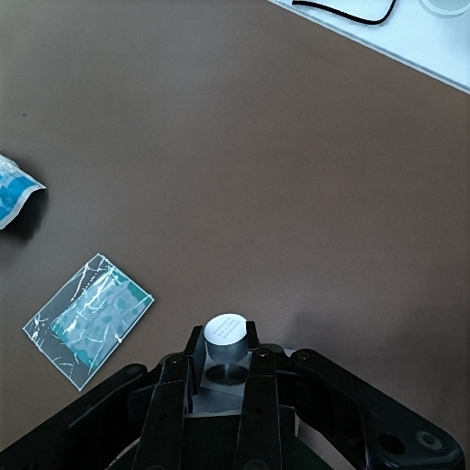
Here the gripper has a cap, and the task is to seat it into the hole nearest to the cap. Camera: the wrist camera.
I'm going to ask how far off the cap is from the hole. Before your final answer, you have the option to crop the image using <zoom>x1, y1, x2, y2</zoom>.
<zoom>190, 290, 290, 390</zoom>
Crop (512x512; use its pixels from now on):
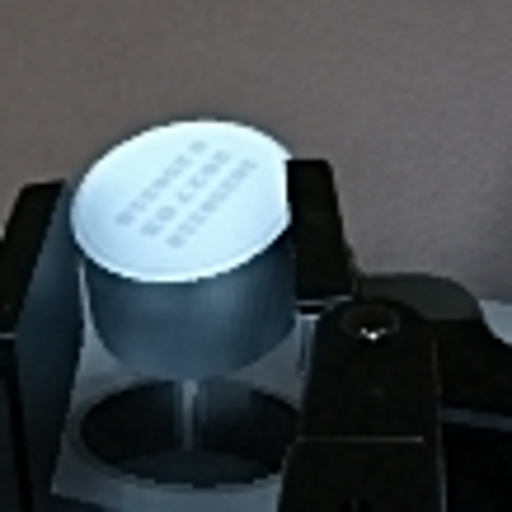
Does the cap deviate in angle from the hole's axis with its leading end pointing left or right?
Right
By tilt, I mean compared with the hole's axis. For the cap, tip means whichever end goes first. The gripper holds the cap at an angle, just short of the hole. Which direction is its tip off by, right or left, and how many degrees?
Right, 9.4 degrees
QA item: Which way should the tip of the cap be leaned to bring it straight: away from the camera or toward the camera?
The tip should be leaned 26.1° toward the camera.
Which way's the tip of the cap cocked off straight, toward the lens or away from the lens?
Away
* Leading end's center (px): (200, 287)
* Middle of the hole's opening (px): (196, 428)
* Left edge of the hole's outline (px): (80, 424)
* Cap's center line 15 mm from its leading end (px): (185, 194)
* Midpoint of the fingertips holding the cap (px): (194, 243)
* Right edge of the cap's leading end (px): (310, 276)
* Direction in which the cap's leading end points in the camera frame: [0.12, 0.95, 0.29]
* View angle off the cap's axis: 47.4 degrees
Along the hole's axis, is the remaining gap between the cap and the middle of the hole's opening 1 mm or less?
No
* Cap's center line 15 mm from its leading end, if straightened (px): (205, 170)
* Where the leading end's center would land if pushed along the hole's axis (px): (195, 428)
